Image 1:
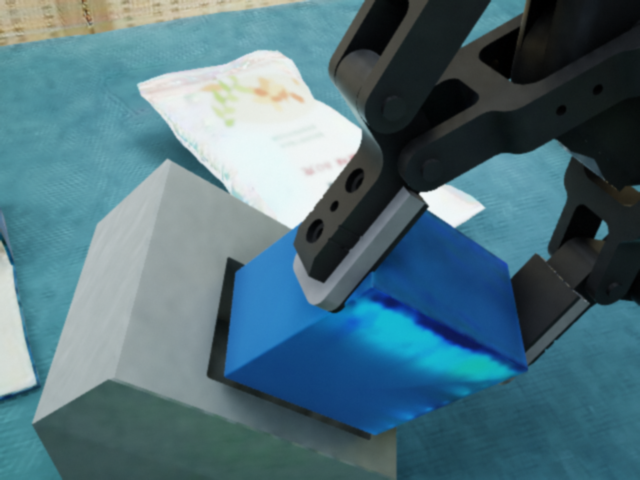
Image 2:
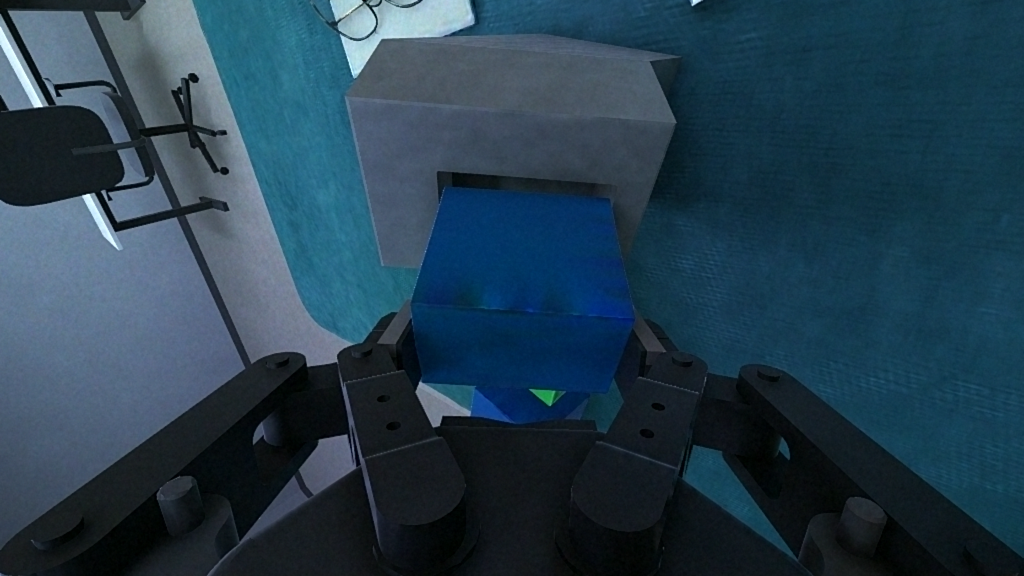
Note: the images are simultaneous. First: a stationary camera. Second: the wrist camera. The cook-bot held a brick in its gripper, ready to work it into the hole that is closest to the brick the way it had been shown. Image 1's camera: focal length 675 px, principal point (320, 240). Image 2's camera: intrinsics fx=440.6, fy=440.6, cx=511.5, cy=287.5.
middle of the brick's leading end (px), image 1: (306, 355)
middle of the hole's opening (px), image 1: (300, 350)
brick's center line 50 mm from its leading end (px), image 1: (418, 293)
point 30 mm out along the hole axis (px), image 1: (362, 321)
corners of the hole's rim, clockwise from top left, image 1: (227, 256), (373, 330), (371, 441), (206, 377)
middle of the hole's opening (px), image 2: (523, 222)
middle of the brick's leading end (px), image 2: (523, 232)
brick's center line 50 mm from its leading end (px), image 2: (522, 323)
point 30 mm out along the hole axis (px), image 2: (521, 275)
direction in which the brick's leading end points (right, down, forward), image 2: [0.03, -0.69, 0.72]
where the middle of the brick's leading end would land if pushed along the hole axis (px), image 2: (524, 227)
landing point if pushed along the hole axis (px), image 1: (301, 358)

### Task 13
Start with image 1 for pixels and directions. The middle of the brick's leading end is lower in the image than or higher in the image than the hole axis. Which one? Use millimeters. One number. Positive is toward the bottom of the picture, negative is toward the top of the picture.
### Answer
+2.3

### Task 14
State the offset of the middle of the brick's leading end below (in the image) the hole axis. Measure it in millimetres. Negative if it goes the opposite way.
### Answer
+2.3

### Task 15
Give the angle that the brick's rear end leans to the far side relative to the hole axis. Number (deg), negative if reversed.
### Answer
+2

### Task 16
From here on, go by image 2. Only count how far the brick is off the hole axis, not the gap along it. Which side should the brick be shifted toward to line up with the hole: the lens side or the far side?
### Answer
the lens side

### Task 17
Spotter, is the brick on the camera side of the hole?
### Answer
No

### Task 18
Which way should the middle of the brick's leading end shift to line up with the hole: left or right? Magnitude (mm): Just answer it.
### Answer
left, 0.3 mm
